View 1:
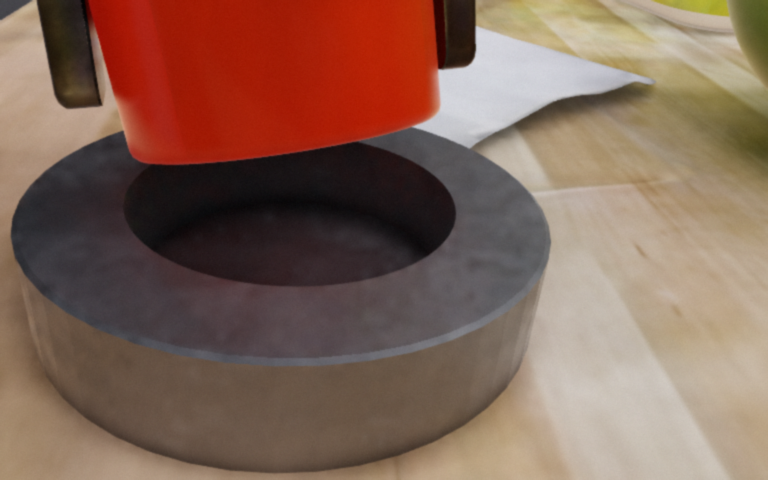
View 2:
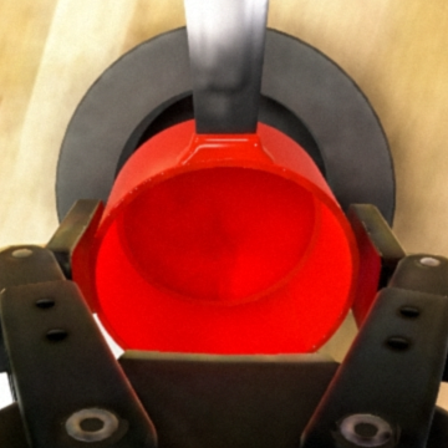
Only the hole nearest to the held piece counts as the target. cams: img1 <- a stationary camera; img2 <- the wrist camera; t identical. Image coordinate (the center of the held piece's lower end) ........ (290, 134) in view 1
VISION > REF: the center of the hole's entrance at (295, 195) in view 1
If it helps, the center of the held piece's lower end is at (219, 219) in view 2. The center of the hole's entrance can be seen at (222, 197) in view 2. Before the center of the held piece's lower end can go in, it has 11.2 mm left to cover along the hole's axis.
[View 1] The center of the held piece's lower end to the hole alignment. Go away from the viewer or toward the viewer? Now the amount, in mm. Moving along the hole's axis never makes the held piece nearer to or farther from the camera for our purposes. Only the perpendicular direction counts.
toward, 4.2 mm
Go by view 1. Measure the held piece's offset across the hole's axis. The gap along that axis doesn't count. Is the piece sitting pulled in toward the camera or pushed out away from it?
Pushed out away from the camera, 4.2 mm.
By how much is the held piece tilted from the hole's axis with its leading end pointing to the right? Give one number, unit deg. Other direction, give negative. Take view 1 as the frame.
11
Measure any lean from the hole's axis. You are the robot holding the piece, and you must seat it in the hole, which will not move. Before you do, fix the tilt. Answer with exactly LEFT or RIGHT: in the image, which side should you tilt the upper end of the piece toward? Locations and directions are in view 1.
RIGHT
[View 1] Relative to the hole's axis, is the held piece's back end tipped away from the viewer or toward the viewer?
away
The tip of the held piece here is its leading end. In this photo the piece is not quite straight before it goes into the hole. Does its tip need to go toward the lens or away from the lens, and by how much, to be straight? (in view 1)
Away from the lens, 16°
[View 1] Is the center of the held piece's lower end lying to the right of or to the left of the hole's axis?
left
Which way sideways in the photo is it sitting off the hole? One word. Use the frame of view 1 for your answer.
left
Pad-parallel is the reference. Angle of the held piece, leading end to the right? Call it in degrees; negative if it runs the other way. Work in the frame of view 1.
3
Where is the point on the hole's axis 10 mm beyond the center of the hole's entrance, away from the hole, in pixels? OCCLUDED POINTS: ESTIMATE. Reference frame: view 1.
(296, 148)
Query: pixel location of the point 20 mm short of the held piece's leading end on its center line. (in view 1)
(271, 28)
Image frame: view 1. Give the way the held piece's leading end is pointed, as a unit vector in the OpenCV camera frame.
[0.13, 0.95, 0.27]
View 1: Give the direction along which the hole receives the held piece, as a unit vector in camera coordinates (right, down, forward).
[-0.08, 0.86, 0.50]
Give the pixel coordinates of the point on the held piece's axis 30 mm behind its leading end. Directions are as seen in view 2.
(224, 282)
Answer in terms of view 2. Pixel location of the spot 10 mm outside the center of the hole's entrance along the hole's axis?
(219, 203)
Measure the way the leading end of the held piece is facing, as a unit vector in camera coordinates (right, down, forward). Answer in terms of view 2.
[-0.01, -0.43, 0.90]
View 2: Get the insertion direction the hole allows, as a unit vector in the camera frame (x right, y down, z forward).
[0.11, -0.13, 0.99]
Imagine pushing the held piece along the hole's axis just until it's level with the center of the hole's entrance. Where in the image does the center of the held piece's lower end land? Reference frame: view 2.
(222, 212)
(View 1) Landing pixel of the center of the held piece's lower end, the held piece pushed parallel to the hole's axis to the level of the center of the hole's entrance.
(289, 185)
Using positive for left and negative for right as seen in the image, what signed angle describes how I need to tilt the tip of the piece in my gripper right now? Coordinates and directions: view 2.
-7°
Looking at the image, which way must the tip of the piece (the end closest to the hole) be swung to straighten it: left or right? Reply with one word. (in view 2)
right
